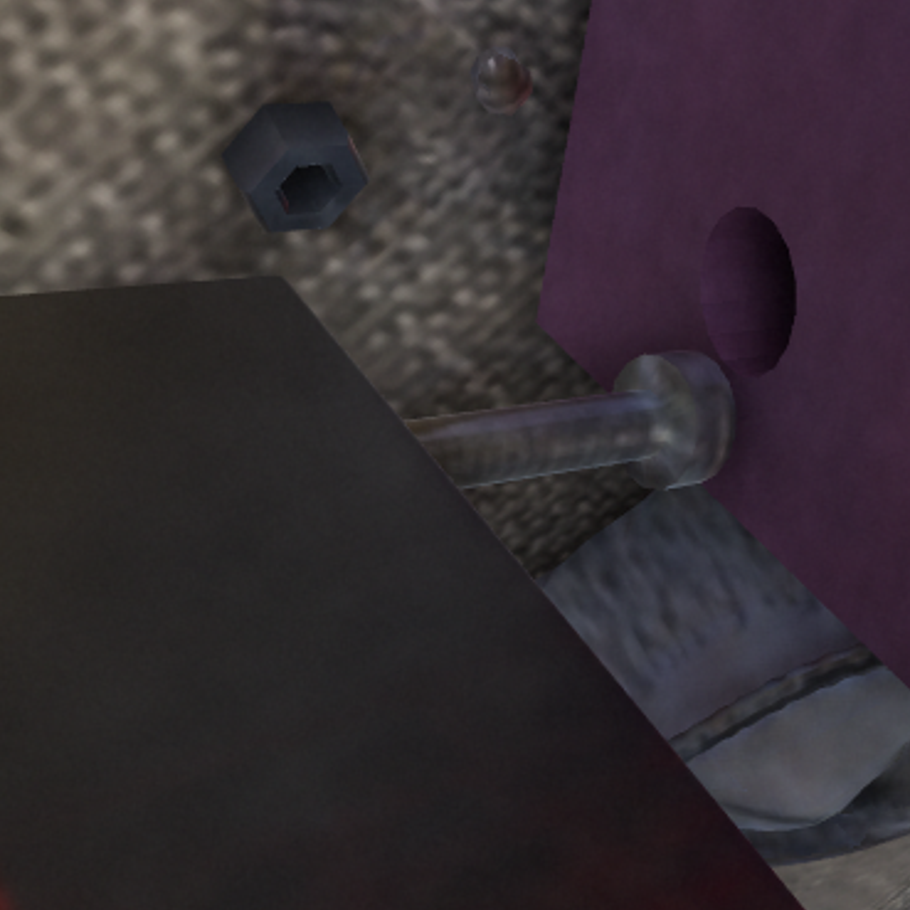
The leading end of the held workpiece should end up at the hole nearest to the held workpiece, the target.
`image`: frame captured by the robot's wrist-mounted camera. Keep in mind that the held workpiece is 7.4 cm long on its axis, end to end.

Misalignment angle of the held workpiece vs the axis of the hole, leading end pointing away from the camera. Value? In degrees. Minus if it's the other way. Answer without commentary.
8

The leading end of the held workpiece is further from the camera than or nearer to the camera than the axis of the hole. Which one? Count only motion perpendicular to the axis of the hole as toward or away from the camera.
further
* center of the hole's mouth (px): x=747, y=292
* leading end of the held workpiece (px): x=704, y=414
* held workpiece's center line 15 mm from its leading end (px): x=471, y=449
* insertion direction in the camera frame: [0.80, -0.09, 0.59]
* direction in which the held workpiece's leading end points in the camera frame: [0.71, -0.08, 0.70]
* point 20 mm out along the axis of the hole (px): x=388, y=328
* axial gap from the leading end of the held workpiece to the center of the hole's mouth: 0.6 mm
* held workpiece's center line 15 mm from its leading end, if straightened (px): x=448, y=450
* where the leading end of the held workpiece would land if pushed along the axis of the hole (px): x=713, y=413
